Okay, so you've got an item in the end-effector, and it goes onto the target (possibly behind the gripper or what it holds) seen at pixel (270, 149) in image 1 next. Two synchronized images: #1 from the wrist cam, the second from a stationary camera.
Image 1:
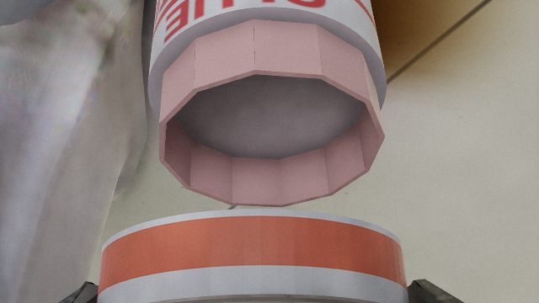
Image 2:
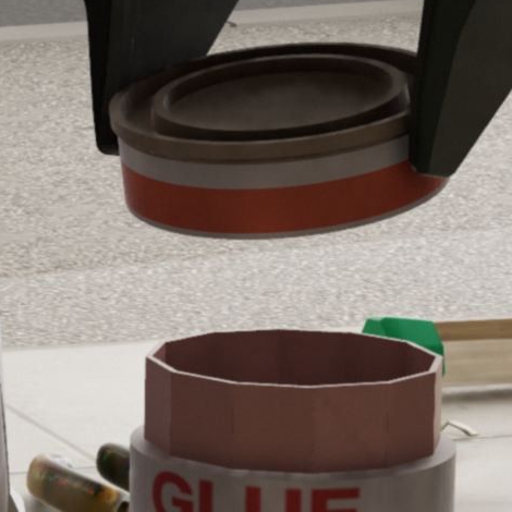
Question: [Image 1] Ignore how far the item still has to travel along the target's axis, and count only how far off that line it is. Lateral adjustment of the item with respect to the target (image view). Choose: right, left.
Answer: Right

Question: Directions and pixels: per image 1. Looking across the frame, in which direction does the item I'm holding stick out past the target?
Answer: To the left.

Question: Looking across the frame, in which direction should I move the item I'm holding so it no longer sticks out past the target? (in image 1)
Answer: To the right.

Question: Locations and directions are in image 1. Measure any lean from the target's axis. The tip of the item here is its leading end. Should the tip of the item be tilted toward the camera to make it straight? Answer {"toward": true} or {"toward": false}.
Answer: {"toward": false}

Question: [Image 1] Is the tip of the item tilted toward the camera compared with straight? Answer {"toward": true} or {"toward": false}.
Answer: {"toward": true}

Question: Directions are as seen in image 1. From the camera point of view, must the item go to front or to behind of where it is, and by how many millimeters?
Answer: To behind, 4.7 mm
